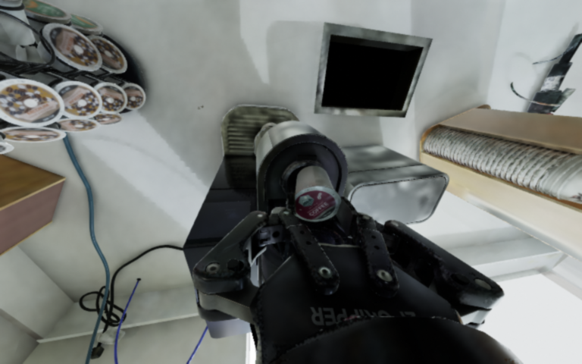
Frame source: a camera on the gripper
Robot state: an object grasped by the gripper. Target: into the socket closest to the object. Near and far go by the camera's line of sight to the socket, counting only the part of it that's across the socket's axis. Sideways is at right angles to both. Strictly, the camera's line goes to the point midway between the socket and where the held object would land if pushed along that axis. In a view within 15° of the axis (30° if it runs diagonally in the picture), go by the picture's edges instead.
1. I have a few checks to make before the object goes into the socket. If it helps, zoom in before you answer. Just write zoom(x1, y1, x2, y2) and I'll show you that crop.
zoom(260, 140, 360, 240)
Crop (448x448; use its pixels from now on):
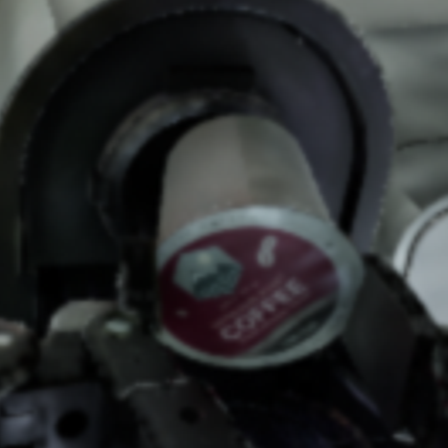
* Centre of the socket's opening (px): [202, 191]
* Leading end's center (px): [234, 172]
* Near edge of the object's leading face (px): [204, 120]
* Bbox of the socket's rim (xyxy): [122, 113, 281, 259]
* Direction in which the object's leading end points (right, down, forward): [0.02, -0.61, 0.79]
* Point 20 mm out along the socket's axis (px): [223, 228]
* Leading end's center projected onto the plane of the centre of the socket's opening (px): [228, 163]
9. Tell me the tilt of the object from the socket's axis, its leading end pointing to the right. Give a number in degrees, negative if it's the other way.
14
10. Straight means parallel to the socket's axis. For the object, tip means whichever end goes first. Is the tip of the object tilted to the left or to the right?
The tip is tilted to the right.
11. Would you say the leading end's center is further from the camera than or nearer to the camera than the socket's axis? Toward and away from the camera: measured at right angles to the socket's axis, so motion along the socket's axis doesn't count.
Nearer
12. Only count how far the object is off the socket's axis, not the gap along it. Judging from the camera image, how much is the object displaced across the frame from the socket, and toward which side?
10 mm toward the right
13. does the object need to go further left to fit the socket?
yes
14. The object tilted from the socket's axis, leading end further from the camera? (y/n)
No
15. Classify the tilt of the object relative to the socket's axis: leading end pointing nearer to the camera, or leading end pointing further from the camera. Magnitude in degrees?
Nearer, 2 deg
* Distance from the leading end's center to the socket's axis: 10 mm
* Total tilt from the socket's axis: 15 deg
